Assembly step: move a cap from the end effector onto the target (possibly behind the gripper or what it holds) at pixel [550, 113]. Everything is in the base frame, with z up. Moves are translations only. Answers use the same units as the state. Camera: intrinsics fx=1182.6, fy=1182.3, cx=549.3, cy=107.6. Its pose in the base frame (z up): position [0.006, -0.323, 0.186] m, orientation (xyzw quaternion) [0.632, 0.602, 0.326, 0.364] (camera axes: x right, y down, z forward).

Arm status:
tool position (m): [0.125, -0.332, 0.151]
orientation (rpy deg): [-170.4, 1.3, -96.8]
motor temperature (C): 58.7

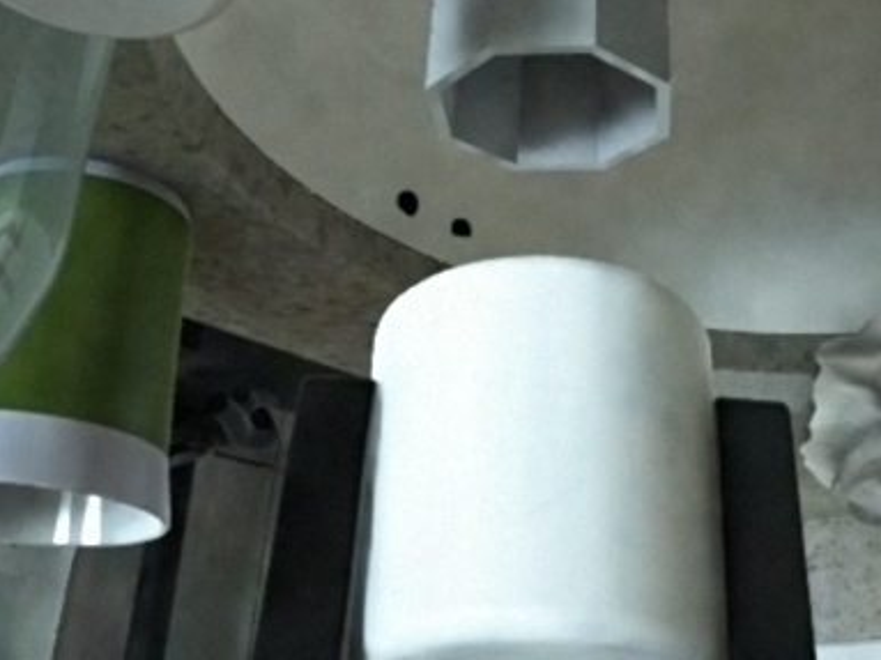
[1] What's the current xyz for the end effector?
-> [0.125, -0.332, 0.151]
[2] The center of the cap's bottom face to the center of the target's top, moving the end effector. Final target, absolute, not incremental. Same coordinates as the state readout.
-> [0.122, -0.332, 0.126]
